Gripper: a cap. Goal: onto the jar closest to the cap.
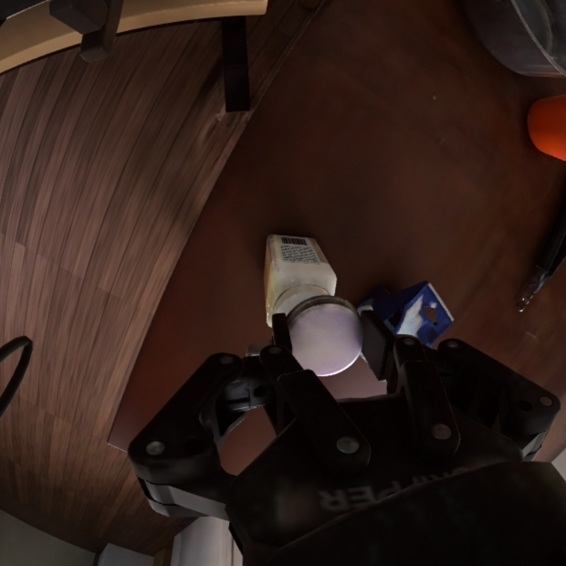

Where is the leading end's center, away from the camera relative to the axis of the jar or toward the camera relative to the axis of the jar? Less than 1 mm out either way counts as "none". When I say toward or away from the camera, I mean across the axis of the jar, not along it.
none
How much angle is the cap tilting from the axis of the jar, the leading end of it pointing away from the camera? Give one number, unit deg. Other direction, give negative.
6
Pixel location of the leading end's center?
(321, 333)
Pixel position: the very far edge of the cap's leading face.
(331, 365)
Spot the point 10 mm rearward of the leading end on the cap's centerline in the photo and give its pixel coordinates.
(325, 342)
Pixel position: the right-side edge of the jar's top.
(338, 311)
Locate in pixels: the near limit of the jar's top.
(297, 293)
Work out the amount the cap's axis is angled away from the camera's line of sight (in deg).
29 degrees
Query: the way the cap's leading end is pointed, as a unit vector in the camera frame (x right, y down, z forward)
[-0.01, -0.33, 0.94]
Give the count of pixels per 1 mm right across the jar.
1.7
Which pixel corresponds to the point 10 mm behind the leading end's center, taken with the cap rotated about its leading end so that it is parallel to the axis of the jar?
(325, 343)
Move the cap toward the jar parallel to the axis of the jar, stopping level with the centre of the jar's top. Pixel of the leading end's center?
(316, 317)
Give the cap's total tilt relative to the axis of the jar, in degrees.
6 degrees
